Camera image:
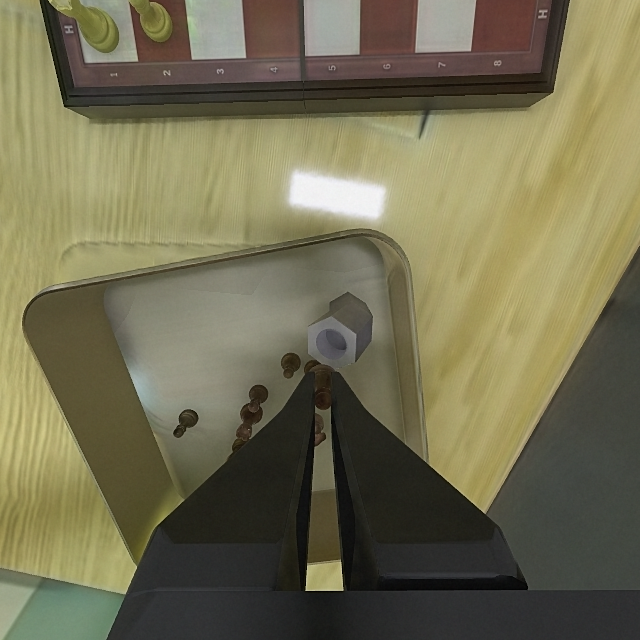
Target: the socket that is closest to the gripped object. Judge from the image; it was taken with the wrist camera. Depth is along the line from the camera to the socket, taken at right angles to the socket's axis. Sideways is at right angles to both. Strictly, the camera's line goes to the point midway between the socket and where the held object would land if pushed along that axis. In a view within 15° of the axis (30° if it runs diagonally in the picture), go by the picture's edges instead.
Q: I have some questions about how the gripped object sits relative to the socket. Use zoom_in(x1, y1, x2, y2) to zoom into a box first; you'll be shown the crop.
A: zoom_in(270, 290, 390, 410)
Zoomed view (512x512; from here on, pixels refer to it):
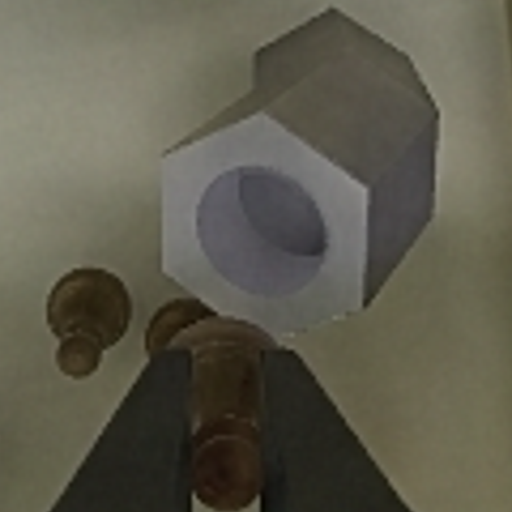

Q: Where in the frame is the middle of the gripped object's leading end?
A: (224, 373)

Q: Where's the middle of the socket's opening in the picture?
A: (260, 232)

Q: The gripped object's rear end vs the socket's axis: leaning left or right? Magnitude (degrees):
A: 19° right

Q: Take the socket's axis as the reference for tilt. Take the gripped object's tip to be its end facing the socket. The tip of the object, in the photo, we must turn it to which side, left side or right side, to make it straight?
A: right

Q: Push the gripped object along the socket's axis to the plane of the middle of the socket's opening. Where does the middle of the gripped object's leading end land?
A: (282, 306)

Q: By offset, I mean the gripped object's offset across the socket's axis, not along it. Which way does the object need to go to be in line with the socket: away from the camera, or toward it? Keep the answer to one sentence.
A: It needs to go toward the camera.

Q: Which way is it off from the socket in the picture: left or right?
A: Right

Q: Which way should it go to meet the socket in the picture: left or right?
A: Left

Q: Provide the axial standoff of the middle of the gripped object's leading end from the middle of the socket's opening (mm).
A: 16.4

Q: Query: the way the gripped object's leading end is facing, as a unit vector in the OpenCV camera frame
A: [0.01, -0.33, 0.94]

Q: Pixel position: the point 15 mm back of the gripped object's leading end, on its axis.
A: (224, 458)

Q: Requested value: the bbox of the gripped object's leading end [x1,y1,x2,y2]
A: [159, 314, 289, 429]
